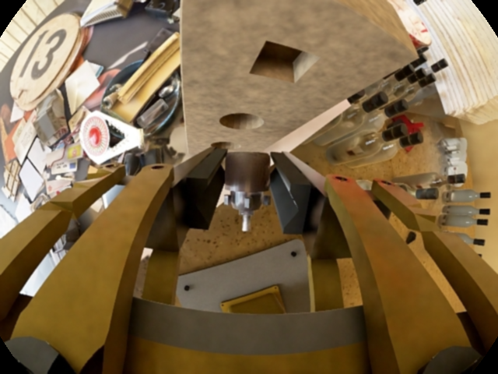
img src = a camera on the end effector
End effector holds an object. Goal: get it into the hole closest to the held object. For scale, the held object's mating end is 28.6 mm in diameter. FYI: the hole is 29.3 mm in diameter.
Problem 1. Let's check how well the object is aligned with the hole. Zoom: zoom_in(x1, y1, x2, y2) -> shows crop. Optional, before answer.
zoom_in(150, 80, 360, 290)
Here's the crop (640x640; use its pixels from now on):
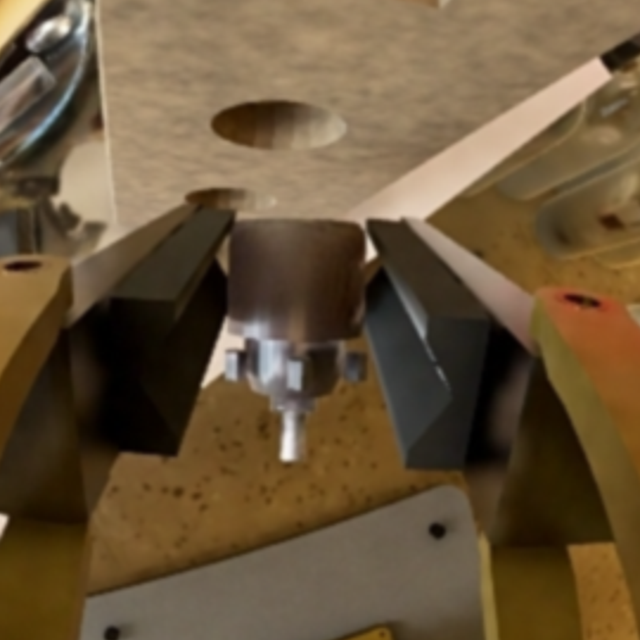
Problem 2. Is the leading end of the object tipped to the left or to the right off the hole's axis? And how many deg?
0°
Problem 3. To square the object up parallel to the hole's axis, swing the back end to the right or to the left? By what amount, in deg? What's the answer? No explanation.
0°
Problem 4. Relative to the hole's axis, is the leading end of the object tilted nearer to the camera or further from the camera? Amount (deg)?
nearer, 9°
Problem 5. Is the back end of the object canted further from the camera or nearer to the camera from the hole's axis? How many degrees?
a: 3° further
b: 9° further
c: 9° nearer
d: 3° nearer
b
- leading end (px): [298, 222]
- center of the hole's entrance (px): [278, 127]
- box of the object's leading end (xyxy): [232, 217, 364, 226]
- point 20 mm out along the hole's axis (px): [275, 216]
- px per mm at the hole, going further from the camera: 1.7
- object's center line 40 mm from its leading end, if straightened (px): [293, 415]
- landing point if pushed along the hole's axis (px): [300, 127]
